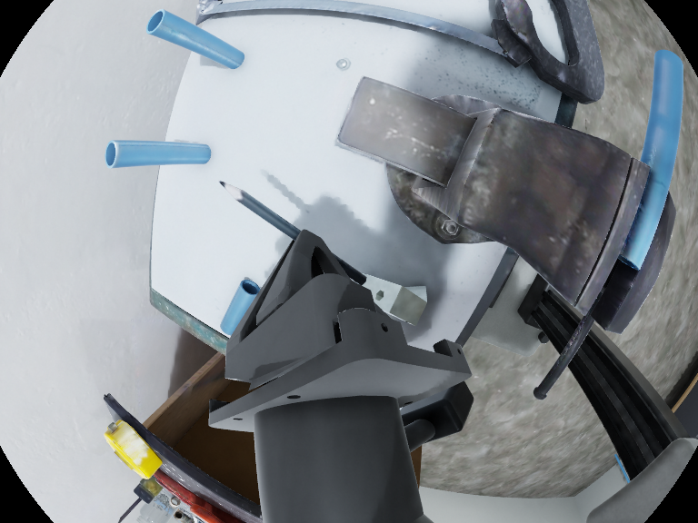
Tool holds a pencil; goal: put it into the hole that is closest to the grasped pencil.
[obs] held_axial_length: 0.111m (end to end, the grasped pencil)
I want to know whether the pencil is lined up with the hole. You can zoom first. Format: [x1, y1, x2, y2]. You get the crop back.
[310, 240, 410, 340]
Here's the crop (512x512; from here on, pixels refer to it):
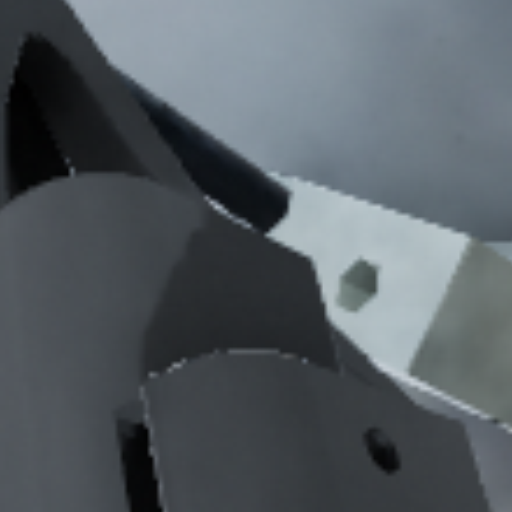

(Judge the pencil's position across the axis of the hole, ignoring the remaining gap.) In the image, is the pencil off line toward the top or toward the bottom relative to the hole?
Toward the top

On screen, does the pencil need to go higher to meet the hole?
No

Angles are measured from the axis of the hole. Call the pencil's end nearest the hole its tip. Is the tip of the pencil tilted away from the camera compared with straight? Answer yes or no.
no

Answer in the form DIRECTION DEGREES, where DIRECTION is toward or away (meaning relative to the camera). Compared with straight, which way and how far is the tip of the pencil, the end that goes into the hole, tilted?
toward 6.1
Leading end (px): (273, 211)
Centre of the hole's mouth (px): (357, 285)
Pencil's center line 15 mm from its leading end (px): (189, 153)
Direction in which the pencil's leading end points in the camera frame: [0.73, 0.52, 0.45]
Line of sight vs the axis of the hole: 47.6°
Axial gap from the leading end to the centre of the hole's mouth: 20.9 mm
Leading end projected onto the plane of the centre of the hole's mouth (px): (374, 270)
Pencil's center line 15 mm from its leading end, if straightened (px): (191, 162)
